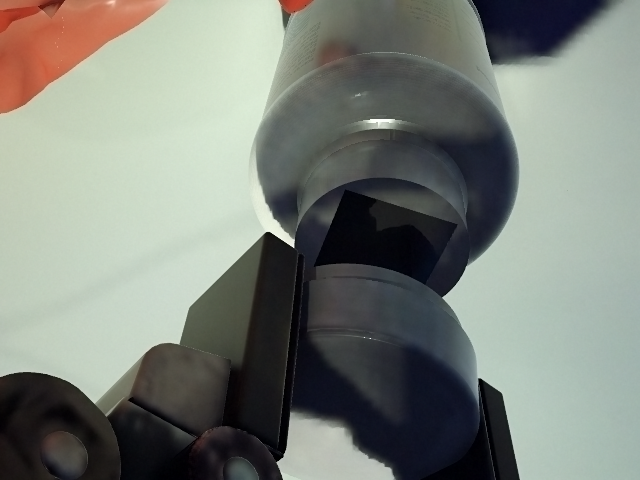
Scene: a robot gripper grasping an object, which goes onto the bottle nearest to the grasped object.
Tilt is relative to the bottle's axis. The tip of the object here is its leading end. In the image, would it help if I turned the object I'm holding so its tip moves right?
No
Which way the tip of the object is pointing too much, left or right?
It points too much to the right.
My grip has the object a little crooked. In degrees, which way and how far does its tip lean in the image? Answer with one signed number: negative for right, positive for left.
-3°
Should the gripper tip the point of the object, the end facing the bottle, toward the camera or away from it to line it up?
Away from it
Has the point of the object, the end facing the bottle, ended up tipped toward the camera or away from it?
Toward the camera
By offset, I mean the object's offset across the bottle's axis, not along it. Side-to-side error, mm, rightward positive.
-4.0 mm
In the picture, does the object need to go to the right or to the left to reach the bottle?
It needs to go to the right.
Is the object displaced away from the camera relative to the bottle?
Yes
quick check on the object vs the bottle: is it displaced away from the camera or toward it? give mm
away from the camera, 5.8 mm
